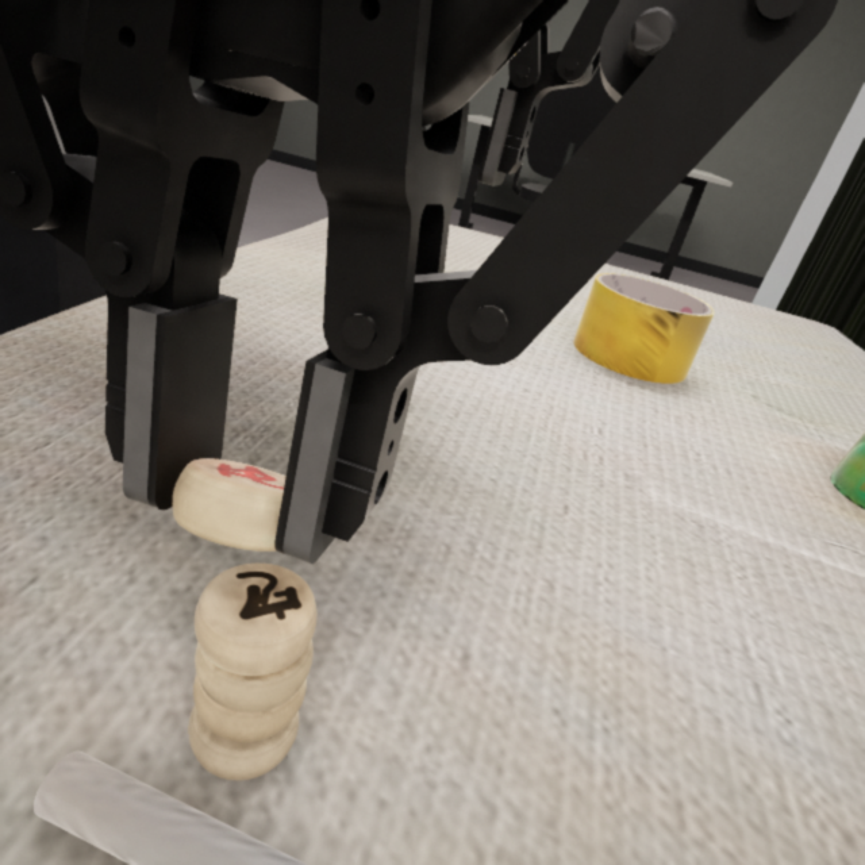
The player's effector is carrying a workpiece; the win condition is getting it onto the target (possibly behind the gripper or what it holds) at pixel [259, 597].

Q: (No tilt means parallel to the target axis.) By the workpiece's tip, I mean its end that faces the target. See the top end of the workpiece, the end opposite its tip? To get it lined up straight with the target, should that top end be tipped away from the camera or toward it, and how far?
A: Toward the camera, 23 degrees.

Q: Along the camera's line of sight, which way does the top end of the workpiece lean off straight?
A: Away from the camera

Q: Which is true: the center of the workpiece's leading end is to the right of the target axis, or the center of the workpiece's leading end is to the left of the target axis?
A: left

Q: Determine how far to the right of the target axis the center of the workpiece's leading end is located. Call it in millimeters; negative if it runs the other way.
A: -6.0

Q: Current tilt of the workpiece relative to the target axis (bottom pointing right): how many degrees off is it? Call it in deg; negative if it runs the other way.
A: -10

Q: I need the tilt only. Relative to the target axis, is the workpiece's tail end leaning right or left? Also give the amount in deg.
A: right, 10°

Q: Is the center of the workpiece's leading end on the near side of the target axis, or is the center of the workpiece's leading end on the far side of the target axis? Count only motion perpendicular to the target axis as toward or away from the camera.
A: near side

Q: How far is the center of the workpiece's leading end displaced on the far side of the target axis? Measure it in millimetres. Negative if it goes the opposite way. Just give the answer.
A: -2.5
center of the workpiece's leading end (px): (235, 531)
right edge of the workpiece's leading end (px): (296, 544)
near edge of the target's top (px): (256, 640)
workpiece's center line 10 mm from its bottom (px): (249, 481)
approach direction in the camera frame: [-0.21, 0.86, 0.47]
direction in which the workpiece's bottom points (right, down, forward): [-0.29, 0.96, 0.06]
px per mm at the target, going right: 4.9
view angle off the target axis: 46°
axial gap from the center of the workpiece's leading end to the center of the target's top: 19.3 mm
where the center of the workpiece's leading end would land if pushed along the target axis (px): (228, 605)
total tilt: 25°
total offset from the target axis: 6.5 mm
